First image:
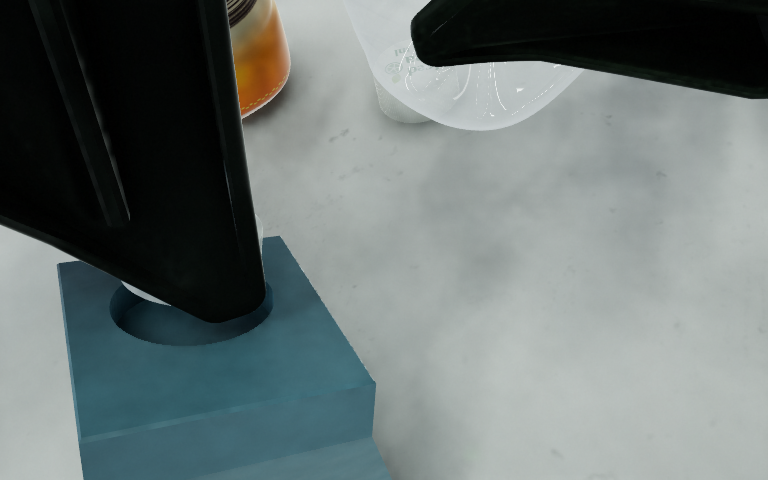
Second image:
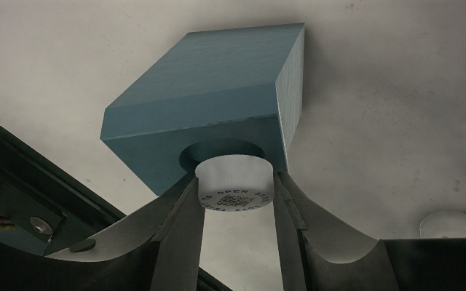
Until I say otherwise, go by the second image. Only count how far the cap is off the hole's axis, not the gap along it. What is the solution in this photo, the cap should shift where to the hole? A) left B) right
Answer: A
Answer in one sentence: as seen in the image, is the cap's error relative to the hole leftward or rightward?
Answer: Its error is rightward.
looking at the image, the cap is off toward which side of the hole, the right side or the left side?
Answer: the right side
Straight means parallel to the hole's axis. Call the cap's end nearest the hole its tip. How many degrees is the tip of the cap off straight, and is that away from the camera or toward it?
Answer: 4°, toward the camera
